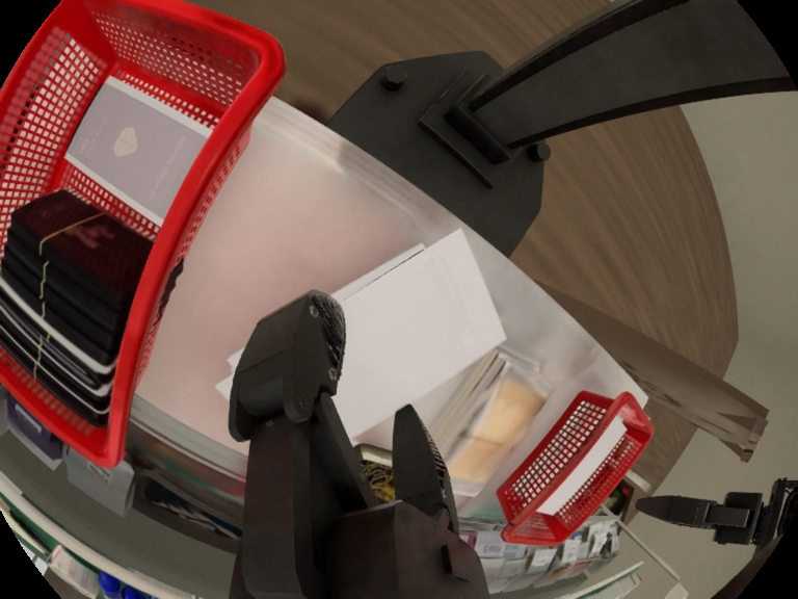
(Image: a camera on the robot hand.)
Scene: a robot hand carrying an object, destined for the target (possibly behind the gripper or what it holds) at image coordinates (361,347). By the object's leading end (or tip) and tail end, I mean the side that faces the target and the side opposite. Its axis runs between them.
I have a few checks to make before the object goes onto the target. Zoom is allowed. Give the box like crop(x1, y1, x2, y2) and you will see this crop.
crop(120, 60, 610, 550)
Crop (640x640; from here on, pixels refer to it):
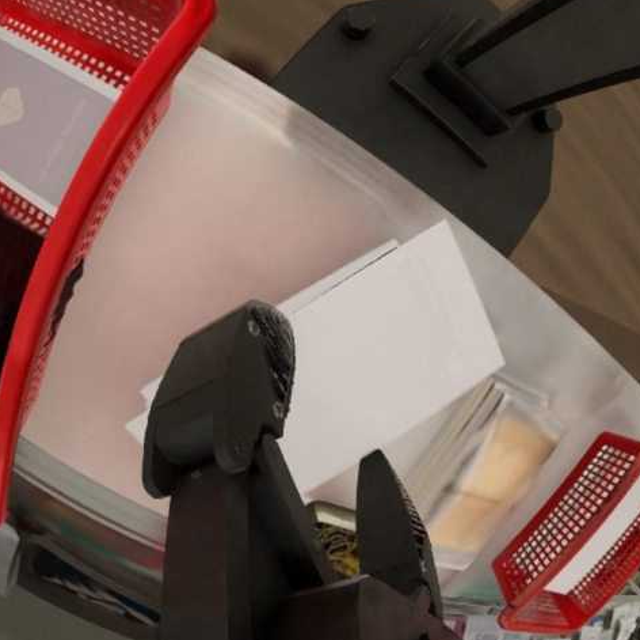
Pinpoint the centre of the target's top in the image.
(316, 375)
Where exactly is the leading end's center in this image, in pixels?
(326, 397)
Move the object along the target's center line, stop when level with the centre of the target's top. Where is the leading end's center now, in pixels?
(314, 367)
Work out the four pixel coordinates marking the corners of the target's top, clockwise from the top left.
(165, 399), (402, 242), (458, 348), (244, 487)
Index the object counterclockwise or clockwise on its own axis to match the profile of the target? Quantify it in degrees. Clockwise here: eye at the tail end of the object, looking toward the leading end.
0 degrees
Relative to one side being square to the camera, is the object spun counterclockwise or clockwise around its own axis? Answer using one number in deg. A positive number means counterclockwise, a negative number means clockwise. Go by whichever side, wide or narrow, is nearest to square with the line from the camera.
+13
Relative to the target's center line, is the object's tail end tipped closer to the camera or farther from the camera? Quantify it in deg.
7 degrees farther
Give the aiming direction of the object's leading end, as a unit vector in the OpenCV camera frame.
[-0.28, -0.33, 0.90]
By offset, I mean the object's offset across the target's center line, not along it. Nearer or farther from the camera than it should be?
nearer
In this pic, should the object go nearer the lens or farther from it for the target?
Farther
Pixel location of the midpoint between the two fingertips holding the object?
(328, 378)
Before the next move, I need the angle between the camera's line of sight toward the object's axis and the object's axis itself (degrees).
33
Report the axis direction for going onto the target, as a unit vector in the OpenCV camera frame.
[-0.25, -0.22, 0.94]
